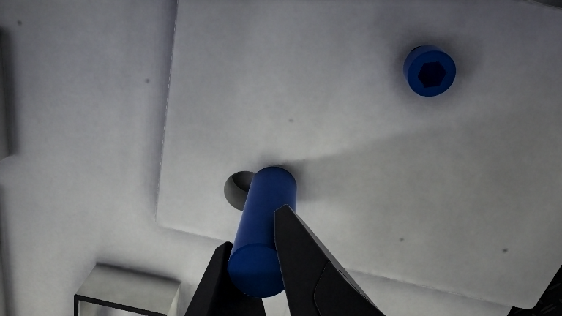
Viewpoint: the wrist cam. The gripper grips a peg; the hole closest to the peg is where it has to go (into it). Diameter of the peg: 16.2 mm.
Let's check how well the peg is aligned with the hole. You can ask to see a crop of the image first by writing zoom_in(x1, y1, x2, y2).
zoom_in(160, 86, 390, 316)
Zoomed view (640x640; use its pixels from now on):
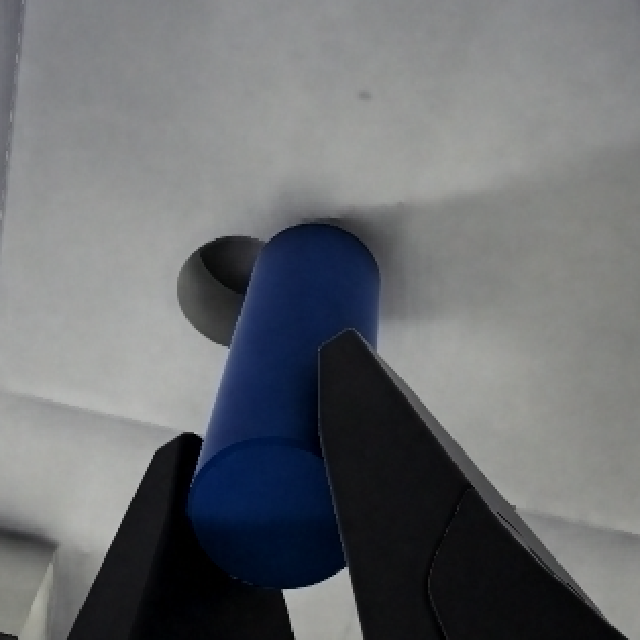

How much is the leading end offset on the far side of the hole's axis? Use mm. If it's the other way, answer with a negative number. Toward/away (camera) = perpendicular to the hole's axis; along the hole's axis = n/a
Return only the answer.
-5.7

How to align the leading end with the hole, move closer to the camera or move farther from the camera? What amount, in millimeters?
5.7 mm farther

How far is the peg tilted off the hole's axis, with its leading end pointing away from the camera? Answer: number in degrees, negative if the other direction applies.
4.7

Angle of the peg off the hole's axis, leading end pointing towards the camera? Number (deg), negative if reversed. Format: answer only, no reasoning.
-4.7

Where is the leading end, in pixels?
[316, 281]

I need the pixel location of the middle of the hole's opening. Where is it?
[241, 294]

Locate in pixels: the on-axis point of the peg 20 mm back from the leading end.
[303, 358]

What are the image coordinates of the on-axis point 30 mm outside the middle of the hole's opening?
[199, 436]

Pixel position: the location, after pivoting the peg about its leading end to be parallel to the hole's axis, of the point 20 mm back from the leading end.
[298, 370]

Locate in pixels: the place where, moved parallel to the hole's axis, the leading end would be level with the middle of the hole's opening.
[317, 274]
